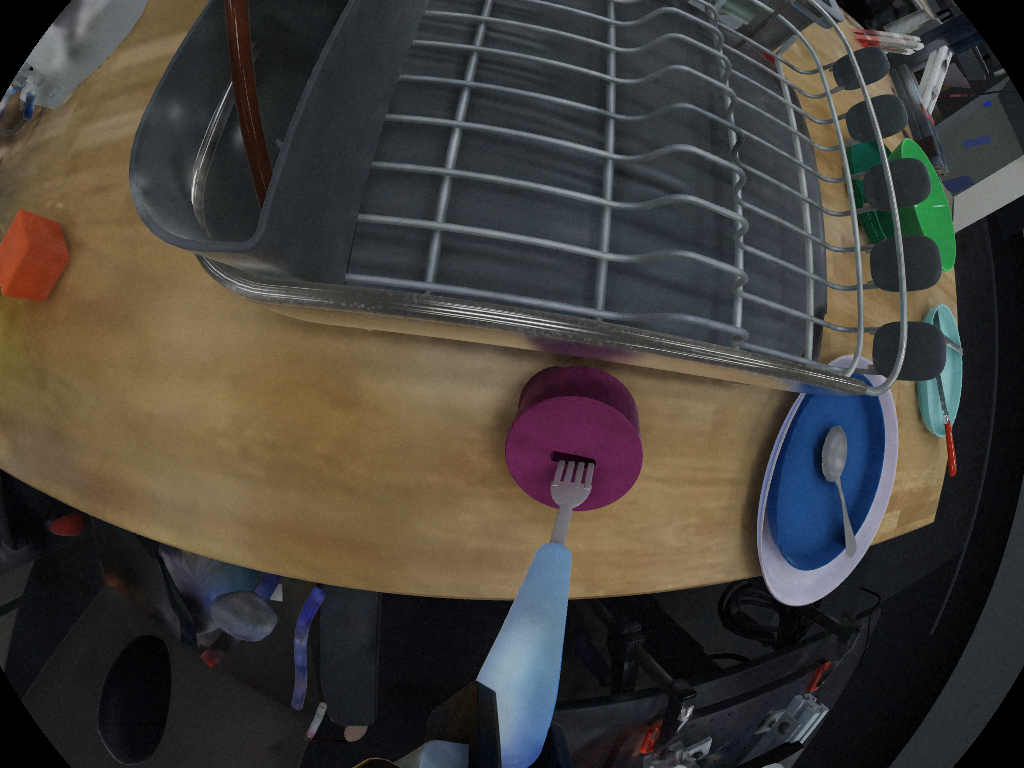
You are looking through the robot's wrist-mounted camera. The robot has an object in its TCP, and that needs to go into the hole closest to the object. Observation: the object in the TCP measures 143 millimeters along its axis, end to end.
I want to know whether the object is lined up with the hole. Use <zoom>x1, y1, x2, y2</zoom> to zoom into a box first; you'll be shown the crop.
<zoom>500, 440, 630, 570</zoom>
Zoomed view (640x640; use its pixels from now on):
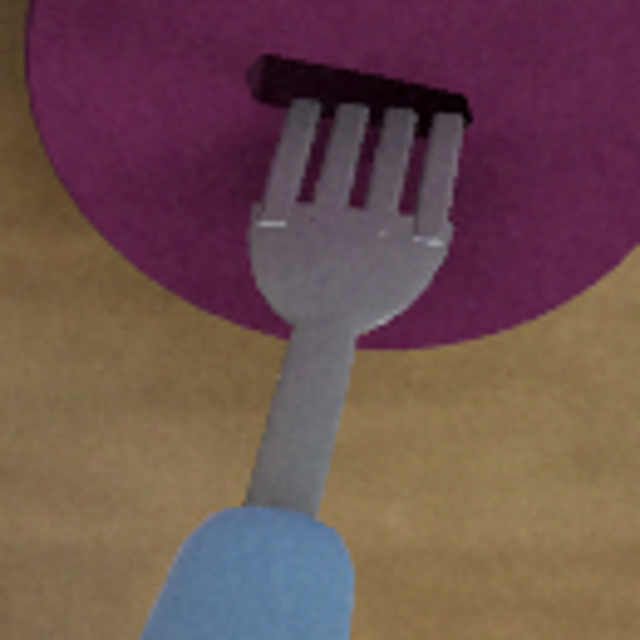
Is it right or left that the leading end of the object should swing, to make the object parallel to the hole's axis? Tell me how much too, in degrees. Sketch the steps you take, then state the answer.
Leading end at (377, 109)
50 mm back along its center line: (292, 481)
If it were straight, that would be at (321, 463)
The difference has a component of 25.3 px left
At about 12.51 px/mm, that's 25.3 / 12.51 = 2.0 mm
Its tail end leans asin(2.0 / 50) = 2° that way, so its leading end points right
Answer: 2° left
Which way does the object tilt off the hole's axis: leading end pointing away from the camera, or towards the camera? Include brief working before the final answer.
If it were straight, the object would be seen about 35° from end-on
It's seen about 38° from end-on
Its tail end leans 38 - 35 = 3° away from the camera, so its leading end points towards the camera
Answer: Towards
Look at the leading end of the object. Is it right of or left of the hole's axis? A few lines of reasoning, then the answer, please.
Leading end at (377, 109), hole at (358, 97)
Gap along the axis ≈ 0.8 mm
Pushed straight in, it lands at (378, 104)
Its miss has a component of 20.4 px right
Scale that way ≈ 9.97 px/mm
Offset = 20.4 / 9.97 = 2.0 mm
Answer: Right
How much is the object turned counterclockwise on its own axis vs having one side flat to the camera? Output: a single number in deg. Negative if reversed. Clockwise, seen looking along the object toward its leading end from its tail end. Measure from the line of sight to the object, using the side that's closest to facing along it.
8
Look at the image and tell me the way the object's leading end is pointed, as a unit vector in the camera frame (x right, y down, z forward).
[0.26, -0.44, 0.86]
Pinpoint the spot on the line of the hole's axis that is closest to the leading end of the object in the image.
(357, 102)
